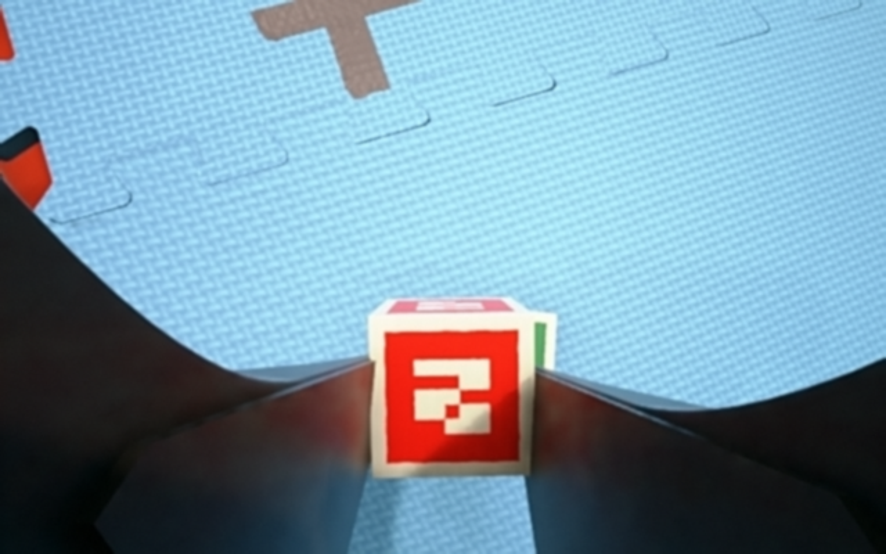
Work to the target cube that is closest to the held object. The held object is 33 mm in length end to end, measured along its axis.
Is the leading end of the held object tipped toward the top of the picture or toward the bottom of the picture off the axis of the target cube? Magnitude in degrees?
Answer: up, 13°
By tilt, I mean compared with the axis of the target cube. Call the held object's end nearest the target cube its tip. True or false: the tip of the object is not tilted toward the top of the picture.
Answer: False
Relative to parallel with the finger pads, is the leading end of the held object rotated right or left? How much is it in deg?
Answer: left, 1°
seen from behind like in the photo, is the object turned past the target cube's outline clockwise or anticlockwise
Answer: anticlockwise
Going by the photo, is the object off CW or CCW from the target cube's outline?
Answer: It's off 8° CCW.
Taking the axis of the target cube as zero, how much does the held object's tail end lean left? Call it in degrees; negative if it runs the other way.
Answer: 9
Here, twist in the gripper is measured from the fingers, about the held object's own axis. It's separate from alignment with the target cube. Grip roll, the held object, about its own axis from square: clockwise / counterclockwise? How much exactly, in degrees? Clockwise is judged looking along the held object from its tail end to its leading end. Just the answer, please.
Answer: counterclockwise, 5°
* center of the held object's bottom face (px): [449, 359]
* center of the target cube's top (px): [503, 360]
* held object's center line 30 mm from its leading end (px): [451, 392]
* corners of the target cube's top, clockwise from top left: [456, 301], [557, 313], [551, 419], [446, 410]
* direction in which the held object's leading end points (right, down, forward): [0.00, -0.06, 1.00]
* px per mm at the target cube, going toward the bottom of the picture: 3.3
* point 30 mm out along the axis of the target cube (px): [536, 359]
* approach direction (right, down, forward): [-0.16, 0.17, 0.97]
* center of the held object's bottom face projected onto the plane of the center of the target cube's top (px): [438, 360]
